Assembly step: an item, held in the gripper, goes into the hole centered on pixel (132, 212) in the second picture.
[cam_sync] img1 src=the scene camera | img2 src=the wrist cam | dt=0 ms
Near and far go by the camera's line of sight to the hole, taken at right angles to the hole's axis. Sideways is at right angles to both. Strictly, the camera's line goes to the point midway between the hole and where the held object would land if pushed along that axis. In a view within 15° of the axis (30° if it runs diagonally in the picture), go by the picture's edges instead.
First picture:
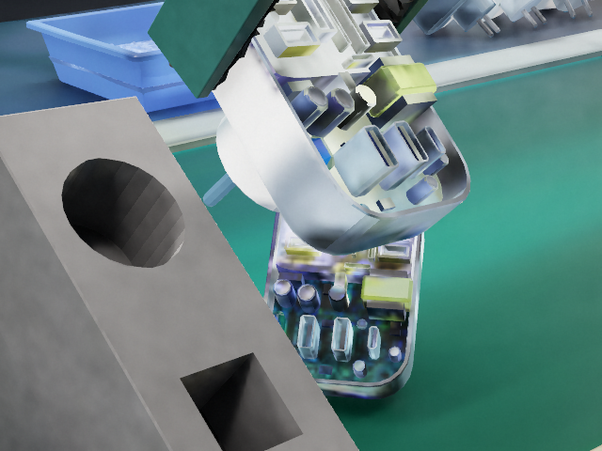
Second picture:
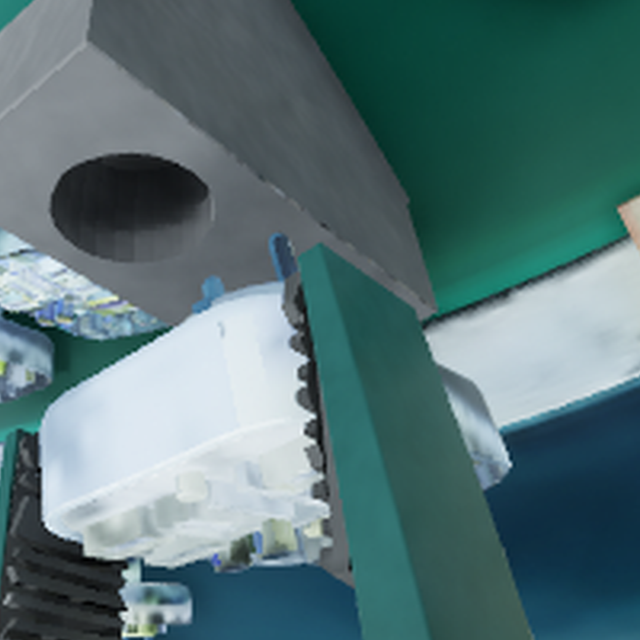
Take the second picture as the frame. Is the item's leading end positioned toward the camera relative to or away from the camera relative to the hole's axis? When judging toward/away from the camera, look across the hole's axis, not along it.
Toward
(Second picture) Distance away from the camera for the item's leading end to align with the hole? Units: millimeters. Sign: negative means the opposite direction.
5
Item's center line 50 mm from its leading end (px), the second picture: (293, 468)
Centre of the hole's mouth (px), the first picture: (124, 211)
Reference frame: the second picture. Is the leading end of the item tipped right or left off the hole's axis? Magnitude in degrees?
Left, 6.4°
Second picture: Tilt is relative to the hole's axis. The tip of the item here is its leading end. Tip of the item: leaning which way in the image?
Left
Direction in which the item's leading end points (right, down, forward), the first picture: [-0.59, 0.52, 0.62]
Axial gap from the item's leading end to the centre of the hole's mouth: 18 mm
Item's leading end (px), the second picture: (243, 257)
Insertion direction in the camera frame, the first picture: [-0.50, 0.58, 0.65]
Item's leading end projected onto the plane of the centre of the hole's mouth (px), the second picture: (237, 196)
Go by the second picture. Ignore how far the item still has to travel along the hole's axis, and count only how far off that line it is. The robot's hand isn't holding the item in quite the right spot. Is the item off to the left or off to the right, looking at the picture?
It's off to the right.
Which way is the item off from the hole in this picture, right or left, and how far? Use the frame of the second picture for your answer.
Right, 25 mm
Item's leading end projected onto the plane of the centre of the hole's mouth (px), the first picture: (201, 233)
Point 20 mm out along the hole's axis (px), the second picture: (129, 279)
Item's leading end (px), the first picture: (229, 198)
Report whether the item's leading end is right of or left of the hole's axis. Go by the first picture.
Right
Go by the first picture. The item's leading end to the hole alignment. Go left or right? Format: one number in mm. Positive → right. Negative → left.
-23
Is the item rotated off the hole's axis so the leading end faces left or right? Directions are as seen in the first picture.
Left
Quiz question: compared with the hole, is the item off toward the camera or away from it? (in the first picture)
Away from it
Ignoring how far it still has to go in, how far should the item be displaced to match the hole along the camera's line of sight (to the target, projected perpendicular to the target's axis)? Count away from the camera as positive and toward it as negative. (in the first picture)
-12 mm
